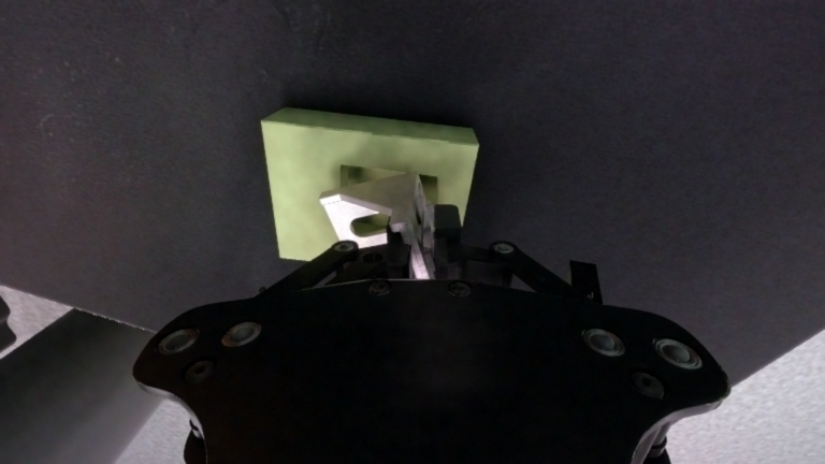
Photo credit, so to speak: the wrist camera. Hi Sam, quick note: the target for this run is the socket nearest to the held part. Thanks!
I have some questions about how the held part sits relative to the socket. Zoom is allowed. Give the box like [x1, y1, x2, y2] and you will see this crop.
[300, 90, 500, 290]
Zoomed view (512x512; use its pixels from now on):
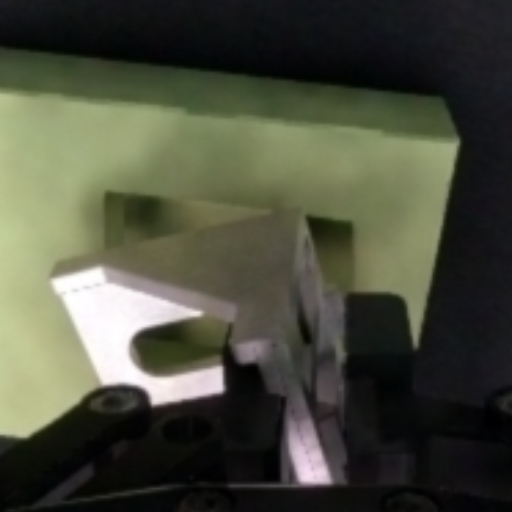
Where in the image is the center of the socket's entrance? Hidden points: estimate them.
(228, 303)
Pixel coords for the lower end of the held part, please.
(215, 321)
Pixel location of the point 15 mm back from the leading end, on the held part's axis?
(202, 370)
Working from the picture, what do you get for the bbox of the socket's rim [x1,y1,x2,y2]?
[102, 190, 367, 403]
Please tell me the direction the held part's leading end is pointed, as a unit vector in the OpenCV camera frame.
[0.05, -0.52, 0.85]
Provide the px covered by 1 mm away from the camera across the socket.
5.1
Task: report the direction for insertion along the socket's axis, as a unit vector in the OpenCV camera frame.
[0.05, -0.52, 0.85]
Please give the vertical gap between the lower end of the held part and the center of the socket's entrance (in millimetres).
10
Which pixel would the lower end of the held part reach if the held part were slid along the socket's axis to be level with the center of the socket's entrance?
(222, 294)
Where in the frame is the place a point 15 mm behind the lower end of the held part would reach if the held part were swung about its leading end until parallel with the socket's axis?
(202, 370)
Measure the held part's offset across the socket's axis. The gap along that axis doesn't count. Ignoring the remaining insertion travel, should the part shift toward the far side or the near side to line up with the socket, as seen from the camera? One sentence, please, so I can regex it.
It should shift toward the far side.
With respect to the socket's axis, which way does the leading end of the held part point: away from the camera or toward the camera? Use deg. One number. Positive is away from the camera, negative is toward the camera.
0
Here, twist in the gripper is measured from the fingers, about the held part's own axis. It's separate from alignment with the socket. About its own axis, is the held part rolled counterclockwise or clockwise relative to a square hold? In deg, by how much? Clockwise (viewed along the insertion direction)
14° counterclockwise
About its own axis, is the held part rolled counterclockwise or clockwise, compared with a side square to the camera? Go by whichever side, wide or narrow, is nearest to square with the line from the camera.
Counterclockwise
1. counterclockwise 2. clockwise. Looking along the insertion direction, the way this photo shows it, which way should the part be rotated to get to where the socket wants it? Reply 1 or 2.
2
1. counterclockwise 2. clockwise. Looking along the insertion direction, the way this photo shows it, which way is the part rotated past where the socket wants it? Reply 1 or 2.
1
